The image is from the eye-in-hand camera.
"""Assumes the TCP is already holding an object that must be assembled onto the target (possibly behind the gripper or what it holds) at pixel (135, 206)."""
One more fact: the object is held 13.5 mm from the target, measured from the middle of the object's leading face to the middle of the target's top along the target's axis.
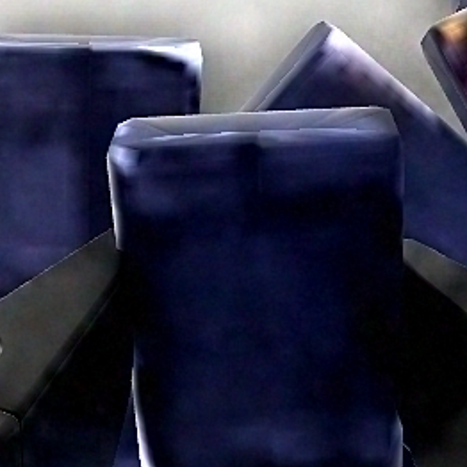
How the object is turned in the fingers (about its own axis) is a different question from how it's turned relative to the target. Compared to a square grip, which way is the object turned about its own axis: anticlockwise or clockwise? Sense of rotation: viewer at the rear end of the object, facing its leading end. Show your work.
Across its leading end, its midline runs from [139, 276] to [389, 268]
Square in the fingers, that would run from [139, 265] to [389, 280]
So it's rolled about 6° anticlockwise
So: anticlockwise
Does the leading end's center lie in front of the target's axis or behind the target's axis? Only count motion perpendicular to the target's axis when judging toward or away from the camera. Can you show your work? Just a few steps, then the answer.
Leading end at [263, 272], target at [135, 206]
Gap along the axis ≈ 13.5 mm
Pushed straight on, it lands at [249, 231]
Its miss has a component of 42.3 px away from the viewer
Scale that way ≈ 6.25 px/mm
Offset = 42.3 / 6.25 = 6.8 mm
So: behind
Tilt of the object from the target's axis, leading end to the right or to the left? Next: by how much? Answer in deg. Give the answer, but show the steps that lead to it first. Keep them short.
Leading end at [263, 272]
10 mm back along its center line: [265, 315]
If it were straight, that would be at [275, 310]
The difference has a component of 10.5 px to the left
At about 8.17 px/mm, that's 10.5 / 8.17 = 1.3 mm
Its rear end leans asin(1.3 / 10) = 7° that way, so its leading end points to the right
So: right, 7 degrees
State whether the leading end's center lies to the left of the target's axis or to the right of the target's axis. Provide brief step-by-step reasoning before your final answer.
Leading end at [263, 272], target at [135, 206]
Gap along the axis ≈ 13.5 mm
Pushed straight on, it lands at [249, 231]
Its miss has a component of 108.8 px to the right
Scale that way ≈ 6.7 px/mm
Offset = 108.8 / 6.7 = 16.2 mm
So: right
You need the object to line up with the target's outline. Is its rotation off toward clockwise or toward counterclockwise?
It's off toward counterclockwise.
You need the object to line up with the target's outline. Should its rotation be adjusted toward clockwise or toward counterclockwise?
It should be adjusted toward clockwise.
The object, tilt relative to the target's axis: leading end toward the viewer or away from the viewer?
toward
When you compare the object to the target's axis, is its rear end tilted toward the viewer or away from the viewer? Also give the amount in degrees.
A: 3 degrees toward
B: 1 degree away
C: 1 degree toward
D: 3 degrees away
D
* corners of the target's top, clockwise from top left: [85, 54], [192, 56], [181, 346], [83, 346]
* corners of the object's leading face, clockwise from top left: [122, 115], [389, 102], [390, 415], [154, 418]
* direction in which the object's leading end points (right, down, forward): [0.07, -0.30, 0.95]
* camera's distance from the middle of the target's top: 12.3 cm
